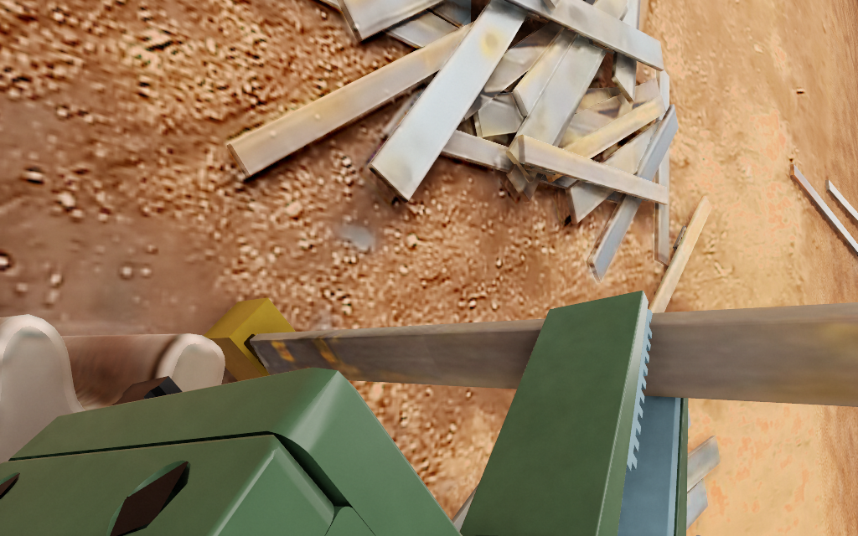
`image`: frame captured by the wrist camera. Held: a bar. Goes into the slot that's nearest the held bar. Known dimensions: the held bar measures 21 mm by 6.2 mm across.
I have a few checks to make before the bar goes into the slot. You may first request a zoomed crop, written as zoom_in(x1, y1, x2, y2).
zoom_in(240, 270, 410, 440)
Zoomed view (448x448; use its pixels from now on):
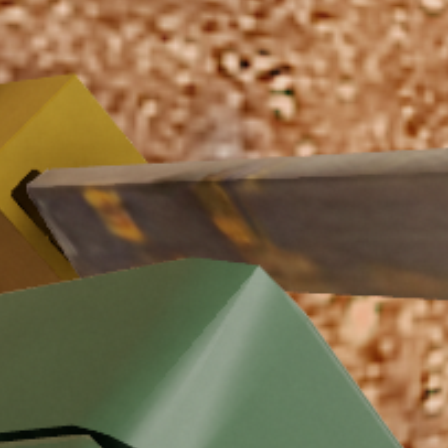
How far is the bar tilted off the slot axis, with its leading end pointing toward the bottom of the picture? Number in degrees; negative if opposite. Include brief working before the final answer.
Leading end at [67, 225]
50 mm back along its center line: [229, 225]
If it were straight, that would be at [236, 224]
The difference has a component of 0.9 px toward the bottom of the picture
At about 6.53 px/mm, that's 0.9 / 6.53 = 0.1 mm
Its rear end leans asin(0.1 / 50) = 0° that way
So: 0
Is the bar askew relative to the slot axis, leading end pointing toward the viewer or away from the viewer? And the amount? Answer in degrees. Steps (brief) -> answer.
If it were straight, the bar would be seen about 30° from end-on
It's seen about 29° from end-on
Its rear end leans 30 - 29 = 1° toward the viewer, so its leading end points away from the viewer
So: 1° away
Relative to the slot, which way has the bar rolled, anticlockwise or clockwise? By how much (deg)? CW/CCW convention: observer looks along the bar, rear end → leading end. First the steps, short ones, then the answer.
Across its leading end, its midline runs from [37, 176] to [96, 273]
Matched to the slot, that would run from [30, 183] to [103, 266]
So it's rolled about 10° clockwise
So: 10° clockwise
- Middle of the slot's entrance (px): [59, 223]
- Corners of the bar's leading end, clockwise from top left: [23, 187], [51, 166], [109, 262], [83, 284]
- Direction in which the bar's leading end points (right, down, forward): [-0.70, 0.11, 0.70]
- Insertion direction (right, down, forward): [-0.72, 0.11, 0.69]
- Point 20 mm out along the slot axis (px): [121, 223]
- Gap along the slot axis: 1.8 mm
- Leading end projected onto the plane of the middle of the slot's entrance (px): [62, 225]
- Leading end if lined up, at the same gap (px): [64, 223]
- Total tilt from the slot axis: 1°
